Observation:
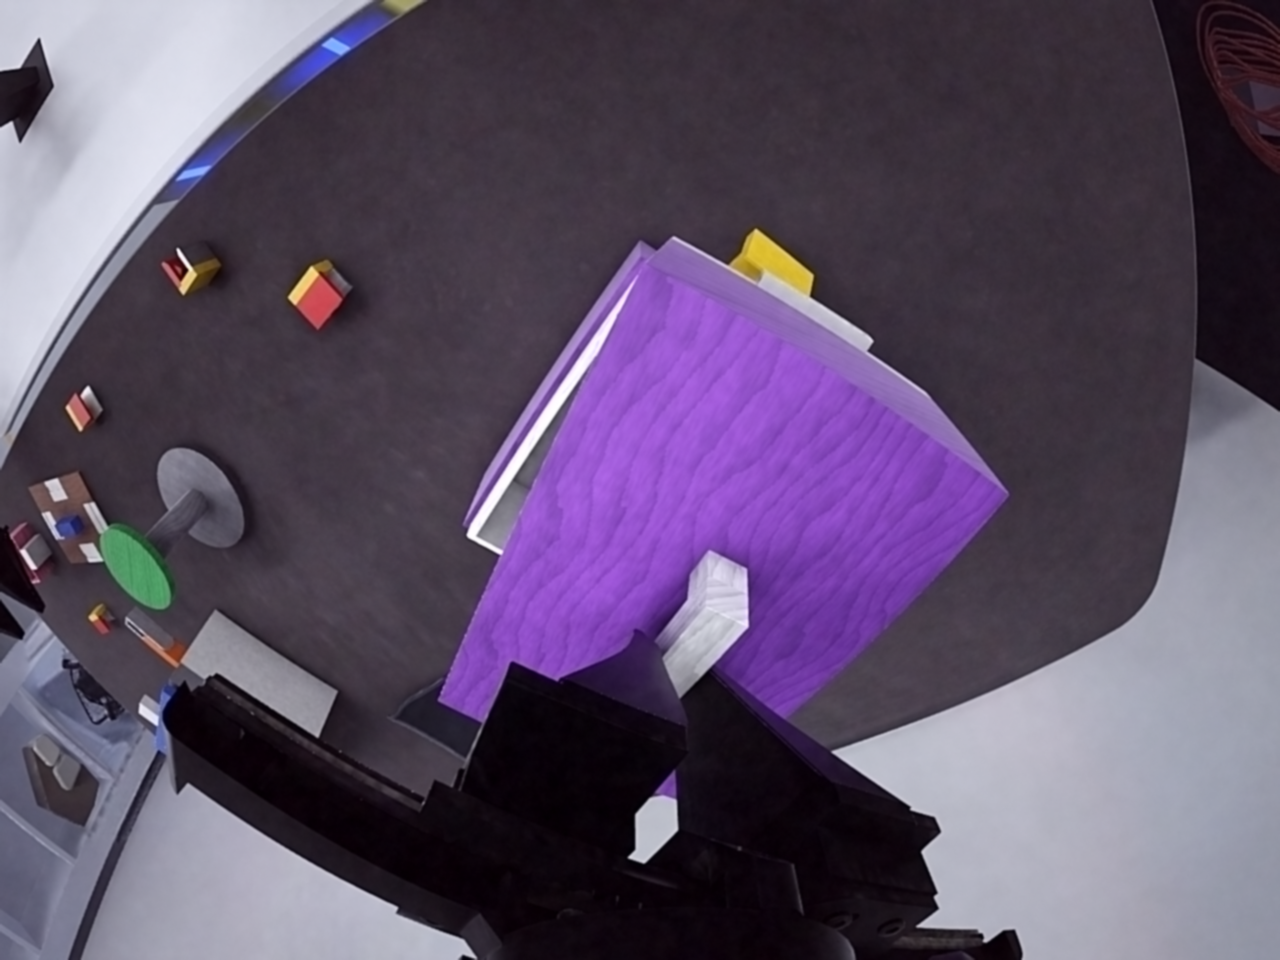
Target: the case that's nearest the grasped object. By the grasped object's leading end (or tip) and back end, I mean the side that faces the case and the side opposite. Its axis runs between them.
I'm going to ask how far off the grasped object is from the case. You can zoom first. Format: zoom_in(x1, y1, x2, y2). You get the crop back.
zoom_in(420, 30, 1180, 790)
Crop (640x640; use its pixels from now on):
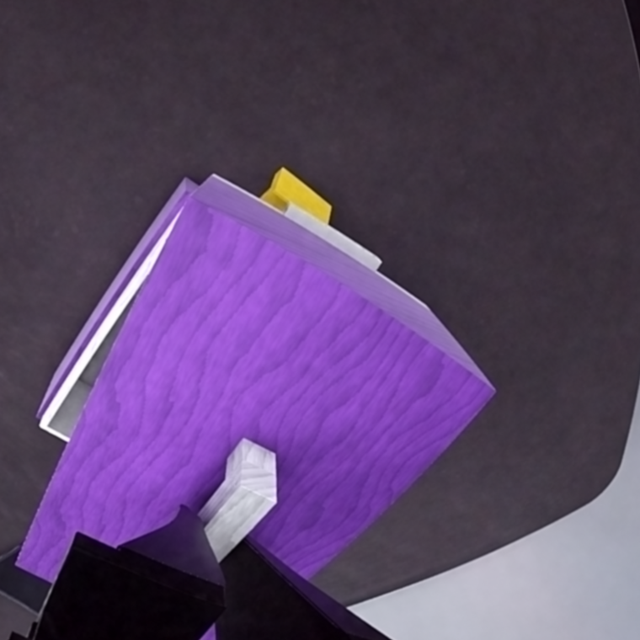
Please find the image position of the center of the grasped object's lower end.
(224, 396)
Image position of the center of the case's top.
(175, 373)
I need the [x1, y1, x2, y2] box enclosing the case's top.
[39, 204, 334, 492]
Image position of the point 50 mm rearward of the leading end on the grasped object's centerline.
(216, 462)
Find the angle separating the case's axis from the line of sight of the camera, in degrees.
31 degrees
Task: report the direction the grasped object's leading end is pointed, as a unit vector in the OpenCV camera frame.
[0.14, -0.48, 0.86]
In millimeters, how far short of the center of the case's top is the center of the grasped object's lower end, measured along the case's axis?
48.3 mm
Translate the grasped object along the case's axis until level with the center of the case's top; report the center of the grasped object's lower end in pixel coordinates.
(218, 349)
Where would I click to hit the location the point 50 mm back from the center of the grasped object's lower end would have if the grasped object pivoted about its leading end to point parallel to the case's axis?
(233, 467)
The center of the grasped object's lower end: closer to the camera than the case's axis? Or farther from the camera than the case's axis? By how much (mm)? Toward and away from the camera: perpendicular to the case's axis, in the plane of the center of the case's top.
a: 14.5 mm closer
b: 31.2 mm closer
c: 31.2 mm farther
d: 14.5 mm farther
a
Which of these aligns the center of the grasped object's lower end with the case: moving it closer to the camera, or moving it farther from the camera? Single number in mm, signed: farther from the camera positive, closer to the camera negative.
14.5
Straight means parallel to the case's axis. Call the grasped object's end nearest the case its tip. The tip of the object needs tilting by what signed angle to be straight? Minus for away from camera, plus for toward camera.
+3°
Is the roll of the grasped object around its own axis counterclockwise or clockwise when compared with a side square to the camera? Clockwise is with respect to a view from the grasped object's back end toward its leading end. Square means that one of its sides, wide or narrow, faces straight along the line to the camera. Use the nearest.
Clockwise
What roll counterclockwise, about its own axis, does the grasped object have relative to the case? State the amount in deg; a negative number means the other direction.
8
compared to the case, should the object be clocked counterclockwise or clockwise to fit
clockwise
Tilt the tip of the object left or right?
Left
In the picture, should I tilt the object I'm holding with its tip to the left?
Yes
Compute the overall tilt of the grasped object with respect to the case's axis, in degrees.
8 degrees
